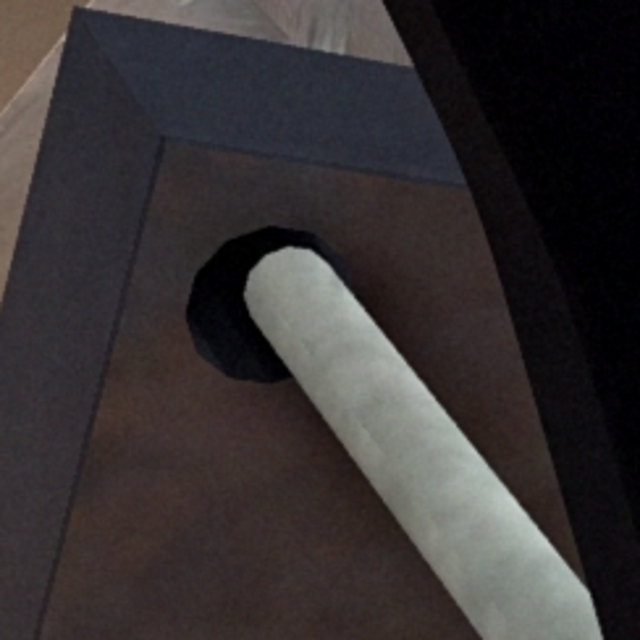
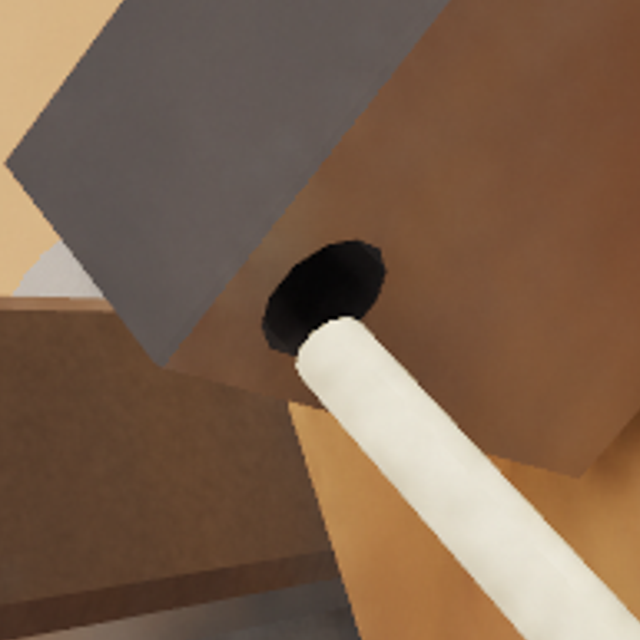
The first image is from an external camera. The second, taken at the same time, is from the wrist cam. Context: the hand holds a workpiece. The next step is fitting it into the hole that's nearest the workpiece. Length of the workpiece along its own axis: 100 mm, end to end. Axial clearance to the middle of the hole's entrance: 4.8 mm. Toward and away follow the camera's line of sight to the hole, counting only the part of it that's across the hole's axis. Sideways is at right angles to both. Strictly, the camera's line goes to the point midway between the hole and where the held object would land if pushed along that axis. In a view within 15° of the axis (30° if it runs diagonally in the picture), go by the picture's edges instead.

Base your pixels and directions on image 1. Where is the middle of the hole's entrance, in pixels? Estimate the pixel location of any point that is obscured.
(270, 305)
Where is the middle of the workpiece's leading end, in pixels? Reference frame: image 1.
(288, 289)
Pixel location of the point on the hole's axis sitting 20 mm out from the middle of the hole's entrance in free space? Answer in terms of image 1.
(378, 464)
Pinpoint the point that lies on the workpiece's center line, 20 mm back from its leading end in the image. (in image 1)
(409, 447)
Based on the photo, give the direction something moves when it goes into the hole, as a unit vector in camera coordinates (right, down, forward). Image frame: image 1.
[-0.42, -0.40, 0.82]
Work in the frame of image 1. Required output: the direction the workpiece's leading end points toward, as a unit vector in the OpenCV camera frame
[-0.43, -0.39, 0.81]
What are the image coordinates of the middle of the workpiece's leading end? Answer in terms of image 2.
(330, 349)
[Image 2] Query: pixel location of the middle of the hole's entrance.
(325, 298)
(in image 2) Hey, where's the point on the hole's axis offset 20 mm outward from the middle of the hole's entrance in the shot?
(521, 516)
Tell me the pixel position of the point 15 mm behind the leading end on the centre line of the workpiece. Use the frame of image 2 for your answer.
(482, 519)
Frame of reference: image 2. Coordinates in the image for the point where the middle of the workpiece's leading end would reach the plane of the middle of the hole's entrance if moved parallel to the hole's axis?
(288, 301)
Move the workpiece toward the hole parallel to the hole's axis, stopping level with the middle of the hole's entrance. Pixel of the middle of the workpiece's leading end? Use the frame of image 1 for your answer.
(265, 255)
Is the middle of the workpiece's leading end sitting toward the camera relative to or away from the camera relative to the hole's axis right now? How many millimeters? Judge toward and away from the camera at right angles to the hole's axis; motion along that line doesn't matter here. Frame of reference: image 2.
toward, 2.4 mm
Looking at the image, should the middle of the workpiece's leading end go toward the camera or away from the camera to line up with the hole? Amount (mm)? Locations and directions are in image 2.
away, 2.4 mm
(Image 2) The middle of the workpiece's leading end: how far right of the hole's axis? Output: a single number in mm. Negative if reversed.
-1.8
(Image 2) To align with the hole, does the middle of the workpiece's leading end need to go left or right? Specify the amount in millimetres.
right, 1.8 mm
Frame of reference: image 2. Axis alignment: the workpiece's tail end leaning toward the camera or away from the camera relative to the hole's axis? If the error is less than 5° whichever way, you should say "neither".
neither
